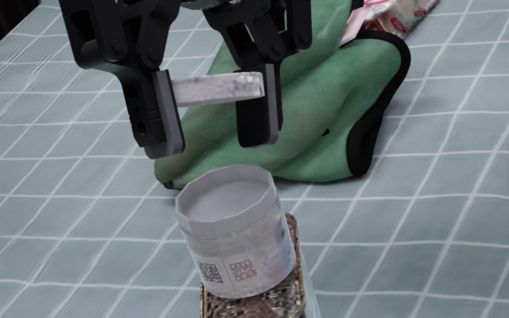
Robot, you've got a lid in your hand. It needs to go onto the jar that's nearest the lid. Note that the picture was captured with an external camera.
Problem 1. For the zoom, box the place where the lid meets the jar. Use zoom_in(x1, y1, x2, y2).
zoom_in(70, 0, 360, 290)
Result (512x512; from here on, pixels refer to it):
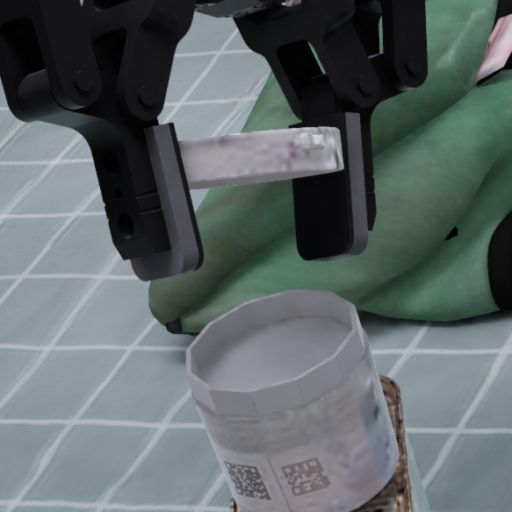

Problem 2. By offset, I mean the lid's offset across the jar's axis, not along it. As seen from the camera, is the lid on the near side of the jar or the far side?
far

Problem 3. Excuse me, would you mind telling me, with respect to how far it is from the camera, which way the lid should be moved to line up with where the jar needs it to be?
Nearer the camera

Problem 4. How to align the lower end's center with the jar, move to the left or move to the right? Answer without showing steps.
Left

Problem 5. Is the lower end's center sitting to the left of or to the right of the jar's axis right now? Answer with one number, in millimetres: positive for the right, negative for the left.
6

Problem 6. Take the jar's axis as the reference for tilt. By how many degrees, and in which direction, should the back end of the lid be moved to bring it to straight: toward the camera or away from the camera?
29°, toward the camera

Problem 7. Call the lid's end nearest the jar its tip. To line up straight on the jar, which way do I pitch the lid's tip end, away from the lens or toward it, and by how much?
Away from the lens, 29°

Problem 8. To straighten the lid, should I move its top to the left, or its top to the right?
Top to the left

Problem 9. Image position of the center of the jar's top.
(270,339)

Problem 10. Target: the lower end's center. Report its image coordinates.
(240,181)

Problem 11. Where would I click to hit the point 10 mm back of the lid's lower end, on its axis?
(235,143)

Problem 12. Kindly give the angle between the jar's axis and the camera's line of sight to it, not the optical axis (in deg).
60°

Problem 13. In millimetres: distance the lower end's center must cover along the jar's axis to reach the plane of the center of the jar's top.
45 mm

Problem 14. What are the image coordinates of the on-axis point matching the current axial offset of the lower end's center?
(221,195)

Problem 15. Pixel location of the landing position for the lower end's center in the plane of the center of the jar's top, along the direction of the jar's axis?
(288,324)

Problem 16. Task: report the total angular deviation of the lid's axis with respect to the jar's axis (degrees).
31°

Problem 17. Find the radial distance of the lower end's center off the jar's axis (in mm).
7 mm
